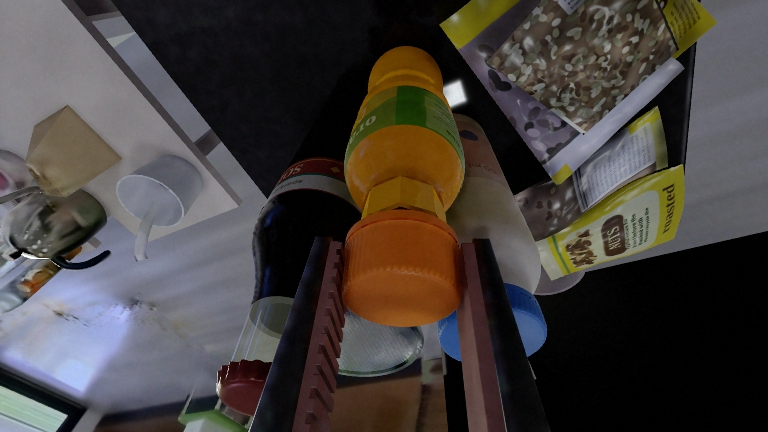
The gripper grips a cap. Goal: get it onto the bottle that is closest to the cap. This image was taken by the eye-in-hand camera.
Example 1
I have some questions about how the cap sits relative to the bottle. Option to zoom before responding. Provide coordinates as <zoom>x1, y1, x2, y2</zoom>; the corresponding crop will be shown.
<zoom>290, 200, 450, 360</zoom>
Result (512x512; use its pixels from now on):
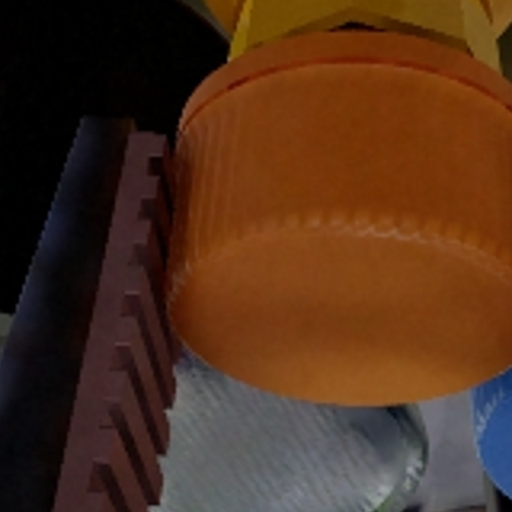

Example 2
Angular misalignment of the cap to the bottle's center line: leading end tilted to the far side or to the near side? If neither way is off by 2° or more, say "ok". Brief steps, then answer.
If it were straight, the cap would be seen about 43° from end-on
It's seen about 53° from end-on
Its rear end leans 53 - 43 = 10° to the far side, so its leading end points to the near side
So: Near side

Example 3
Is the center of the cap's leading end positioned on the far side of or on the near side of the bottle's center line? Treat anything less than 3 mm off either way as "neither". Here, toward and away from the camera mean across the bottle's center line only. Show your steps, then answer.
Leading end at [356, 152], bottle at [360, 126]
Gap along the axis ≈ 3.5 mm
Pushed straight on, it lands at [357, 126]
Its miss has a component of 0.8 px to the far side
Scale that way ≈ 8.15 px/mm
Offset = 0.8 / 8.15 = 0.1 mm
So: neither

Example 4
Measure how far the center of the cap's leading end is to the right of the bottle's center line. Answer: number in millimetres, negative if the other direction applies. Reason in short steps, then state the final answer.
Leading end at [356, 152], bottle at [360, 126]
Gap along the axis ≈ 3.5 mm
Pushed straight on, it lands at [357, 126]
Its miss has a component of 2.7 px left
Scale that way ≈ 10.88 px/mm
Offset = 2.7 / 10.88 = 0.2 mm
So: -0.2
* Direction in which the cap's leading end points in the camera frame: [0.05, -0.74, 0.67]
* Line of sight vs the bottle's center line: 42°
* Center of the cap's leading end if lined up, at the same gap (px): [359, 152]
